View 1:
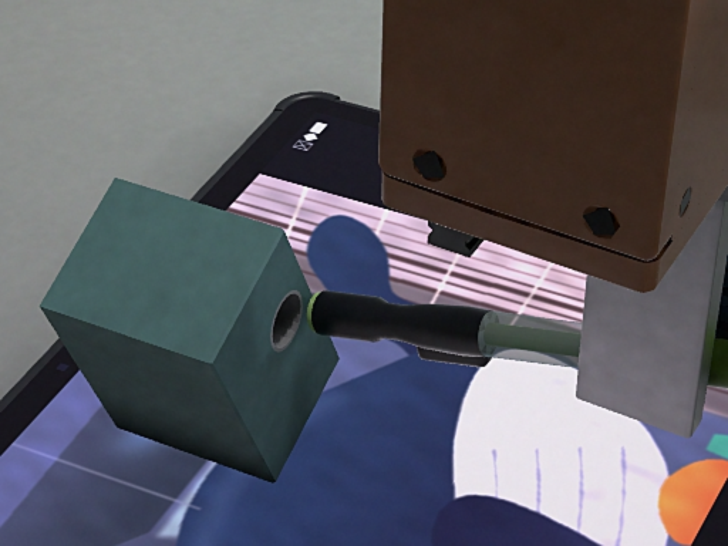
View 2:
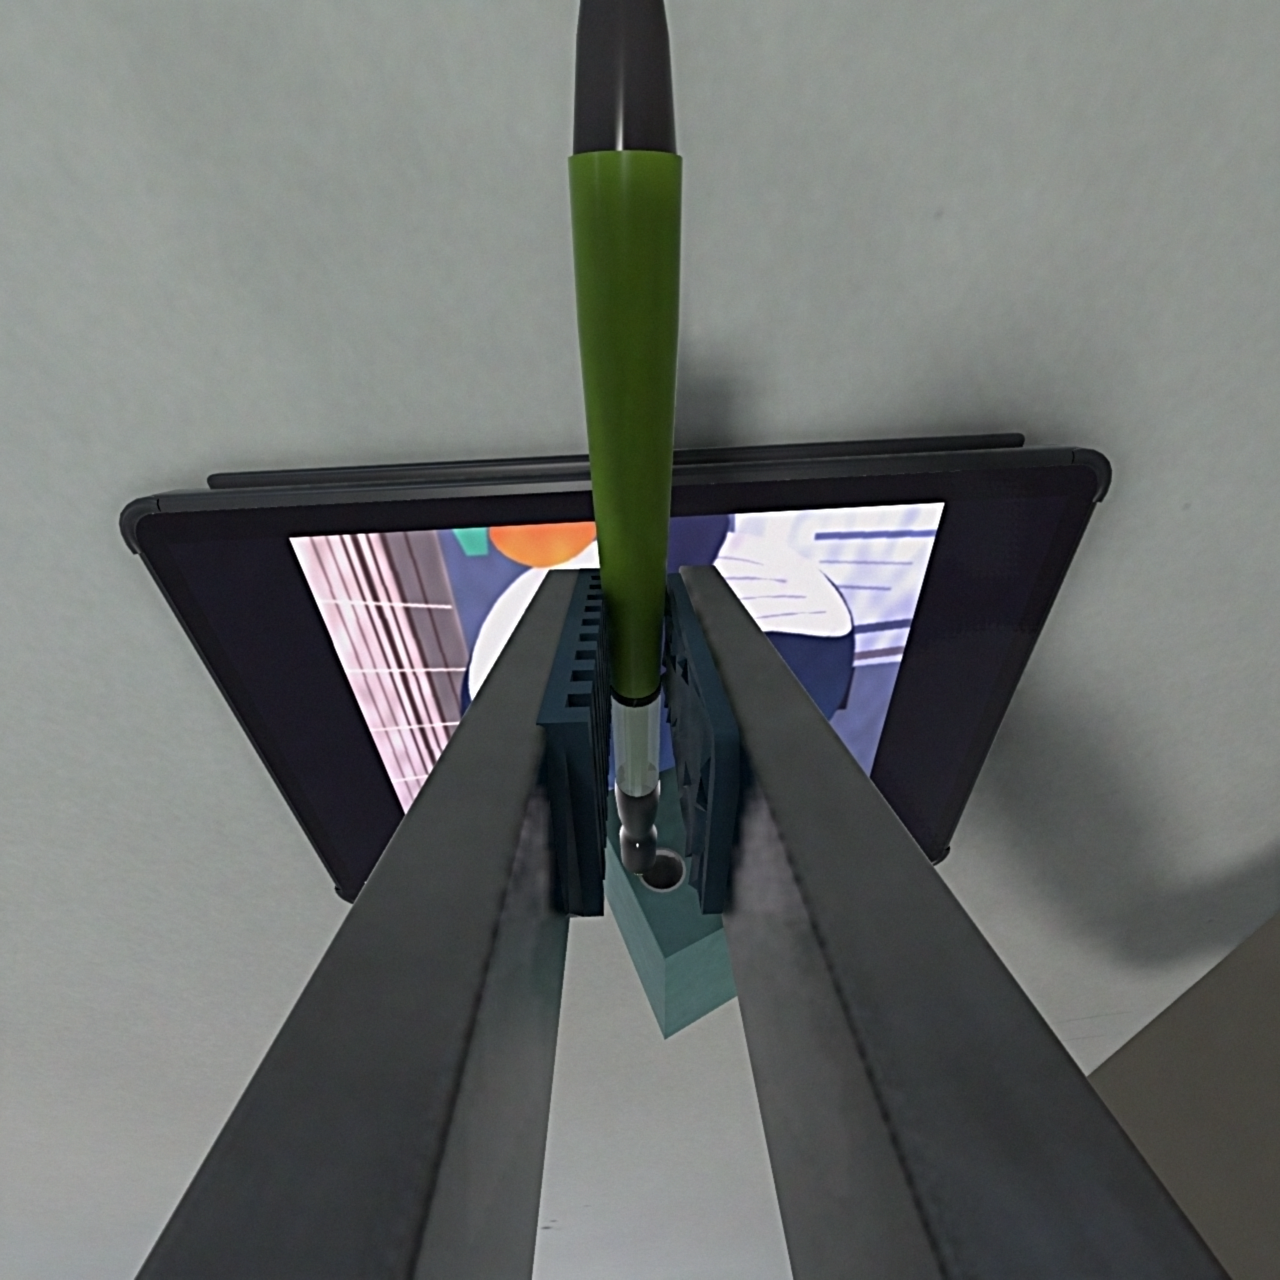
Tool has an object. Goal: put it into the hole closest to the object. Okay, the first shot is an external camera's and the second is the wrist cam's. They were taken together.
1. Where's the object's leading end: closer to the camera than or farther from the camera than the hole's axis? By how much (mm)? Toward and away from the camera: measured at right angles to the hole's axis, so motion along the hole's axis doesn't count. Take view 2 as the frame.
farther, 0.4 mm

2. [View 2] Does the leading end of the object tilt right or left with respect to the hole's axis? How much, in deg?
left, 1 degree

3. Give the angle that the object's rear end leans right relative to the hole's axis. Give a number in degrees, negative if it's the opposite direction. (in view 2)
1

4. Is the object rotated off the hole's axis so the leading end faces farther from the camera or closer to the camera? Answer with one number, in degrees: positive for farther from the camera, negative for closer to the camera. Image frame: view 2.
13
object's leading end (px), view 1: [317, 312]
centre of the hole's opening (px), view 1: [286, 320]
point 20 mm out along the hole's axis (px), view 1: [372, 348]
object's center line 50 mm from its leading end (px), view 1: [532, 339]
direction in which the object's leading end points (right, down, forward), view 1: [-0.85, -0.10, 0.51]
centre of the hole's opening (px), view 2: [661, 868]
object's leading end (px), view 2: [638, 858]
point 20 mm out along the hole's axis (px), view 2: [661, 819]
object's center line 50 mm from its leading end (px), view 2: [636, 750]
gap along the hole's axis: 3.9 mm
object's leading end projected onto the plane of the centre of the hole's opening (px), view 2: [639, 867]
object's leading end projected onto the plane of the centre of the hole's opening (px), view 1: [301, 306]
